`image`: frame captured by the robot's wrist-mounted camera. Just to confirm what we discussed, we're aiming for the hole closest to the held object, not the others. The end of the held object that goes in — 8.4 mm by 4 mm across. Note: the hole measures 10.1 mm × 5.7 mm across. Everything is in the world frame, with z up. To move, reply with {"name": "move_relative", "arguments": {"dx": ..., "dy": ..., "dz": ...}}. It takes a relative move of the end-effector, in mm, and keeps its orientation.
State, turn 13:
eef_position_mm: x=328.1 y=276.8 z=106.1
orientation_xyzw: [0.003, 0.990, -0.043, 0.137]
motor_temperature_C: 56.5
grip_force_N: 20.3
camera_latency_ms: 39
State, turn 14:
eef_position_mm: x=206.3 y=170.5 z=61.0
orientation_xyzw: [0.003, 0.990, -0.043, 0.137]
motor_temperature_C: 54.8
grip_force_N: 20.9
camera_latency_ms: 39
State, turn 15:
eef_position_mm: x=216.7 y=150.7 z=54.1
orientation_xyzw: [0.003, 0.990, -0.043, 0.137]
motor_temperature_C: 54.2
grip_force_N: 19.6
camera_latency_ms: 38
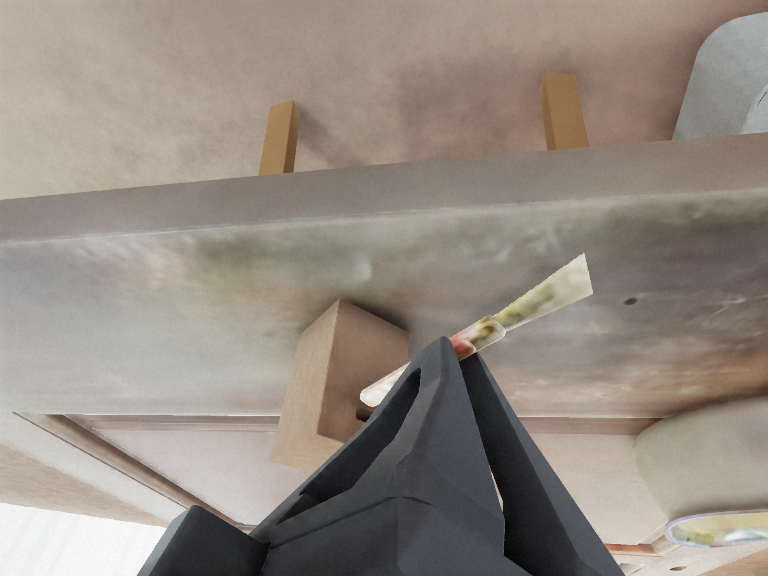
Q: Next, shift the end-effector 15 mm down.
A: {"name": "move_relative", "arguments": {"dx": 0.0, "dy": 0.0, "dz": -15.0}}
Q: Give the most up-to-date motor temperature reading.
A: 54.2 C
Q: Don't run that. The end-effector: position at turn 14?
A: x=206.3 y=170.5 z=61.0
